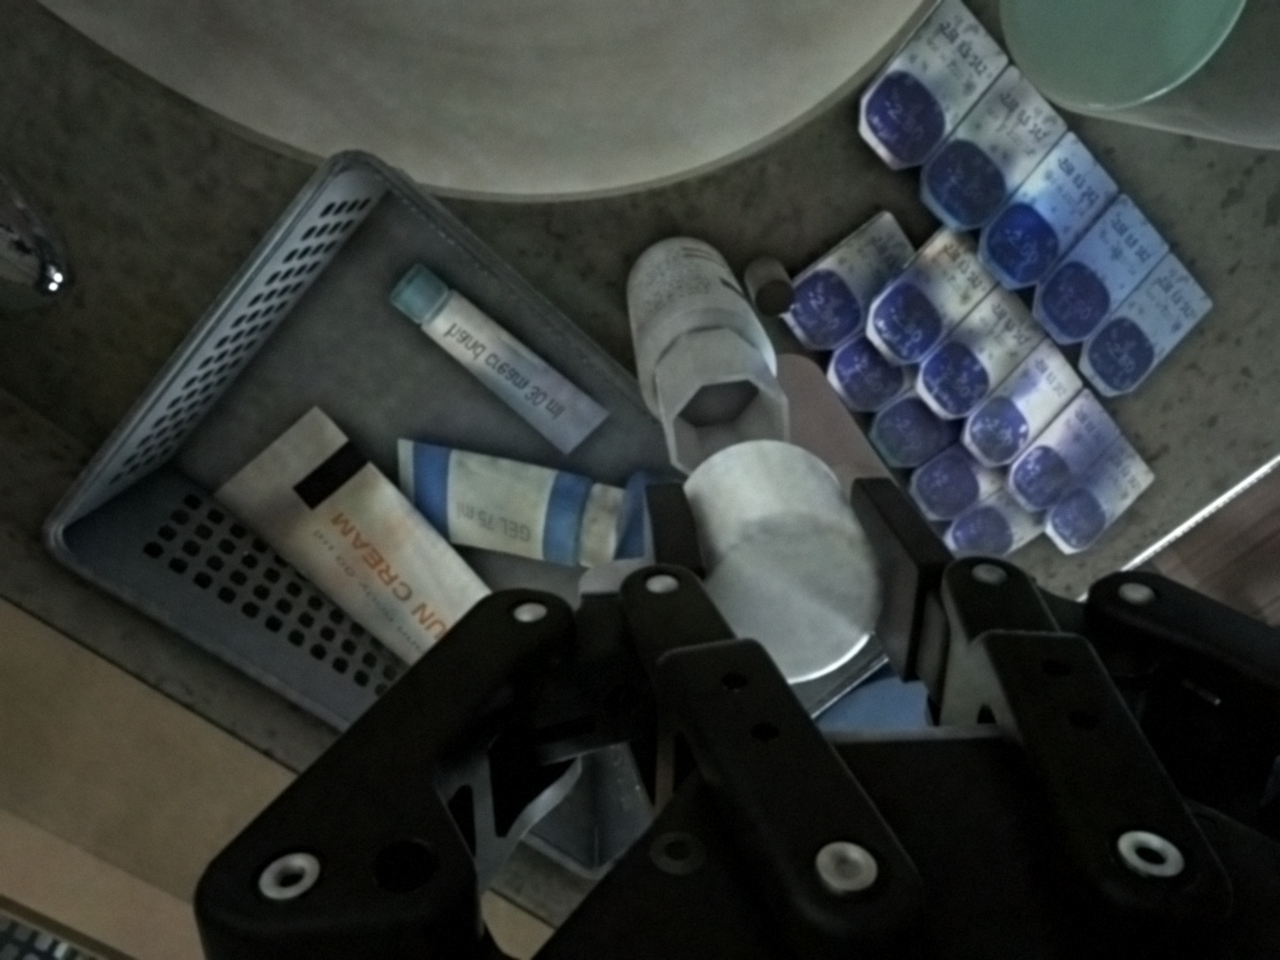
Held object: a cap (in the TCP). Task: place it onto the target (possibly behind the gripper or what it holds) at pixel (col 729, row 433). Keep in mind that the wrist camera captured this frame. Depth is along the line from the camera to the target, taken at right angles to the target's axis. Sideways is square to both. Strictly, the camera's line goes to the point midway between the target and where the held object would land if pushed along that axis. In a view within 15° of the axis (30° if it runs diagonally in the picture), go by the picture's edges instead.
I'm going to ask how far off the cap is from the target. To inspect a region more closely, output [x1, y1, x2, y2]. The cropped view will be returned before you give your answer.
[540, 270, 970, 700]
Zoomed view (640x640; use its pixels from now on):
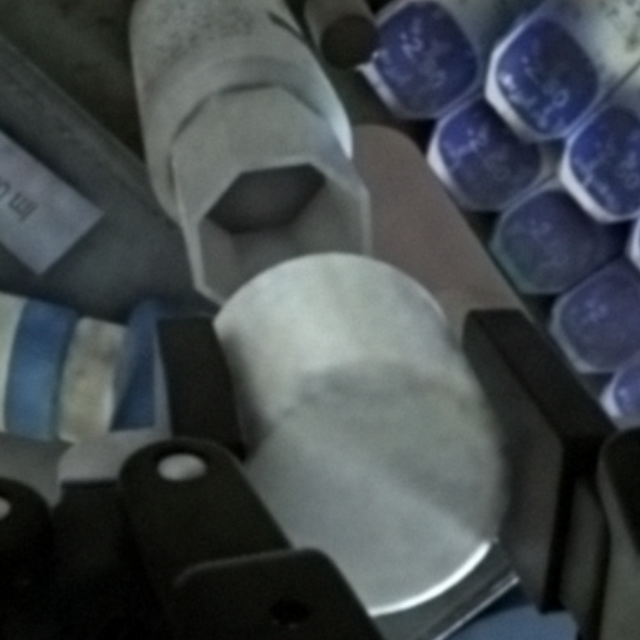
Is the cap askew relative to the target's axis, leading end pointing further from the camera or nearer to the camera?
further
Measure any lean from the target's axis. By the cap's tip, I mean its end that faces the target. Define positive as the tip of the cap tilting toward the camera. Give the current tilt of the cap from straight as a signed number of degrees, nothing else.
-4
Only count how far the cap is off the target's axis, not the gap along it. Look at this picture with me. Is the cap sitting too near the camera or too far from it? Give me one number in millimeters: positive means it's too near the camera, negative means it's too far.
-7.8 mm
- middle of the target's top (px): [281, 242]
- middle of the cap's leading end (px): [323, 367]
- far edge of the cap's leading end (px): [361, 470]
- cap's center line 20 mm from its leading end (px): [349, 438]
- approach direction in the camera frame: [-0.06, -0.45, 0.89]
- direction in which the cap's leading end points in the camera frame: [-0.04, -0.39, 0.92]
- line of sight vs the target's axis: 26°
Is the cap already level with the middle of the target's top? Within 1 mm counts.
no
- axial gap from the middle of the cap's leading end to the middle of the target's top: 24.7 mm
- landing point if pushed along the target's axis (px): [295, 287]
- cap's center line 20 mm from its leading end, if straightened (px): [352, 448]
